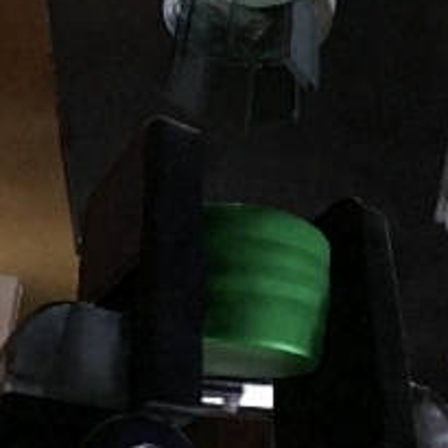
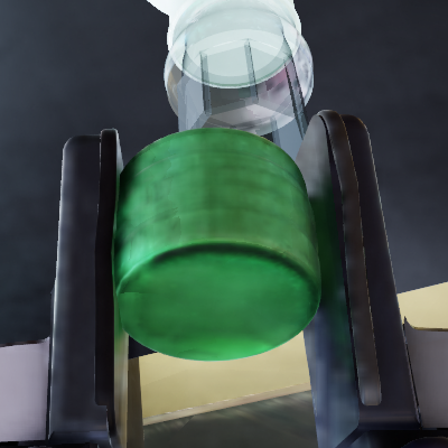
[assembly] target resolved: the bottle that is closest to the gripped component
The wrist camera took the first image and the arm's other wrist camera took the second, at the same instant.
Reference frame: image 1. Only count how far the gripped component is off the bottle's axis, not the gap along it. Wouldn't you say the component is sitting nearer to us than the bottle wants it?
No
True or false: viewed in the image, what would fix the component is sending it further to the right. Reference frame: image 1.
False
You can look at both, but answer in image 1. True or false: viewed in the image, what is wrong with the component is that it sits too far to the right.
True
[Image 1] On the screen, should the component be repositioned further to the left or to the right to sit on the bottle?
It should be repositioned further to the left.
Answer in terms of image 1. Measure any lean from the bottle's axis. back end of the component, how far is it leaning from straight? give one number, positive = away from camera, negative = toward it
+2°
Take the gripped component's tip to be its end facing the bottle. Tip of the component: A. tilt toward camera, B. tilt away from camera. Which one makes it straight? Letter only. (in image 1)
B
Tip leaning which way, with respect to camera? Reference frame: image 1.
Toward the camera.
